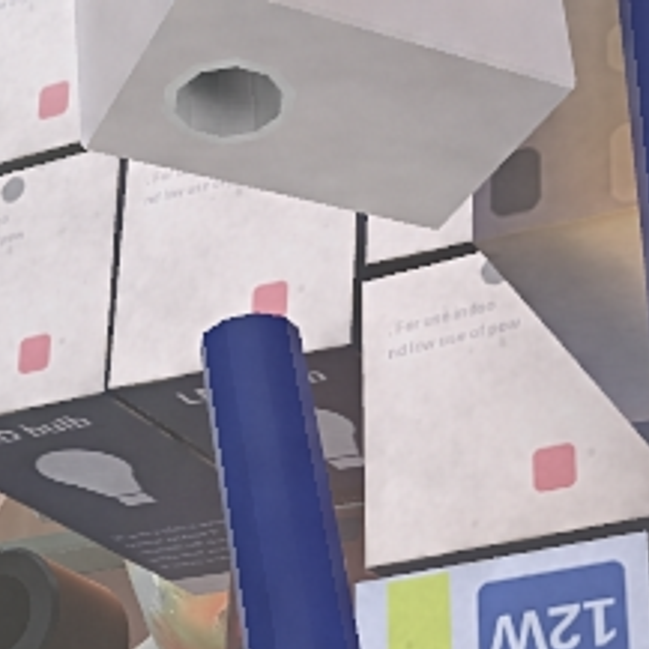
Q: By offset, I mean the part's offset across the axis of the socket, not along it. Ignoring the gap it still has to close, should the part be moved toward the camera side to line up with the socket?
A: No
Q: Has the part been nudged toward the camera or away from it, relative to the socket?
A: Toward it
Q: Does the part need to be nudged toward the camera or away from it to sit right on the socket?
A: Away from it
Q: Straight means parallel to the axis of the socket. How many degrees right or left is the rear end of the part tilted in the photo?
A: 4° right.
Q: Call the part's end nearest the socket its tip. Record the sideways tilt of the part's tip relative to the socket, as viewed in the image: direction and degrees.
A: Left, 4°
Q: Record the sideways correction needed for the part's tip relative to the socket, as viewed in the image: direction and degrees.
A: Right, 4°
